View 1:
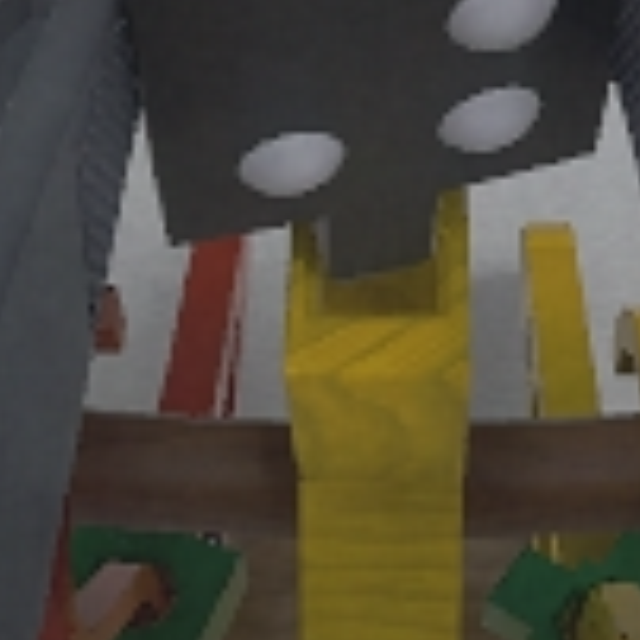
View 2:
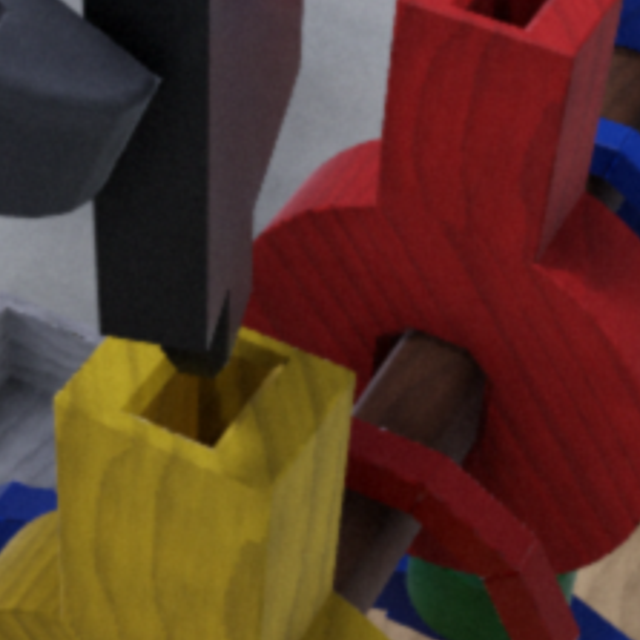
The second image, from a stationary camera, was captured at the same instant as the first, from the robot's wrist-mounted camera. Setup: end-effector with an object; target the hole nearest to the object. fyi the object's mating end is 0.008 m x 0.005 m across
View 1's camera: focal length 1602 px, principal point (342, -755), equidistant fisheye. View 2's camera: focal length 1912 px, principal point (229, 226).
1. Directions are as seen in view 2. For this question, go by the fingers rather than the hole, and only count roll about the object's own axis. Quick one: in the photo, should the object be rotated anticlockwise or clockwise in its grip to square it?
It should be rotated clockwise in its grip.
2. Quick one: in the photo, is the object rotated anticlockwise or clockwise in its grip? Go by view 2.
It's rotated anticlockwise in its grip.
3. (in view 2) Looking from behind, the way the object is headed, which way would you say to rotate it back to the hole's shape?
Clockwise.
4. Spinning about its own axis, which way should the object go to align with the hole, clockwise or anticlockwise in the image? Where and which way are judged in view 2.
It should go clockwise.
